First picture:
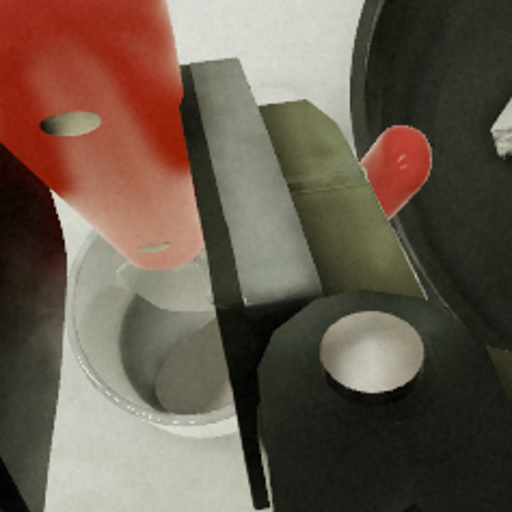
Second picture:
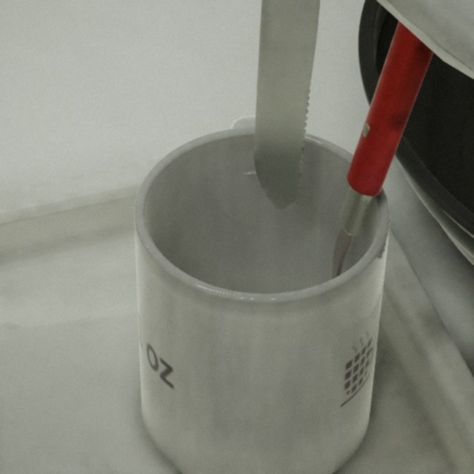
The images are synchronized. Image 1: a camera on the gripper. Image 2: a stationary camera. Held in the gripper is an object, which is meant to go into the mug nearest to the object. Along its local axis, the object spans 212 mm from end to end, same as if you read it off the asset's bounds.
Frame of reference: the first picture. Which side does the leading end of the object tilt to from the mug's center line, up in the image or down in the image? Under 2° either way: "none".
up
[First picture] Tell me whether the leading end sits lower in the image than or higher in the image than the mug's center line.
lower
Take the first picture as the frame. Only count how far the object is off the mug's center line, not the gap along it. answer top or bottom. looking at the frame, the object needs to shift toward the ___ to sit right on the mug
top
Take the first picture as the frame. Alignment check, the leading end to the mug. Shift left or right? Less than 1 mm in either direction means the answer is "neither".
left
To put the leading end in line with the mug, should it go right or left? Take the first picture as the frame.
left
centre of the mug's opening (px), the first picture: [185, 298]
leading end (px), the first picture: [200, 309]
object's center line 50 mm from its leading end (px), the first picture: [188, 290]
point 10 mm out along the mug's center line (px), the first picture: [182, 291]
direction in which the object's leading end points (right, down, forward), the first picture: [0.06, 0.22, 0.97]
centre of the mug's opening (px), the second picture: [262, 208]
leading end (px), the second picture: [281, 209]
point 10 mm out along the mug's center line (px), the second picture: [263, 184]
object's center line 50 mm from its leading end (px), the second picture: [290, 96]
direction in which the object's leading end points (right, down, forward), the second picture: [-0.04, 0.65, 0.76]
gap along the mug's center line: 2.5 mm
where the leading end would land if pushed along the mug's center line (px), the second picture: [281, 214]
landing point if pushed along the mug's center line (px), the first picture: [200, 311]
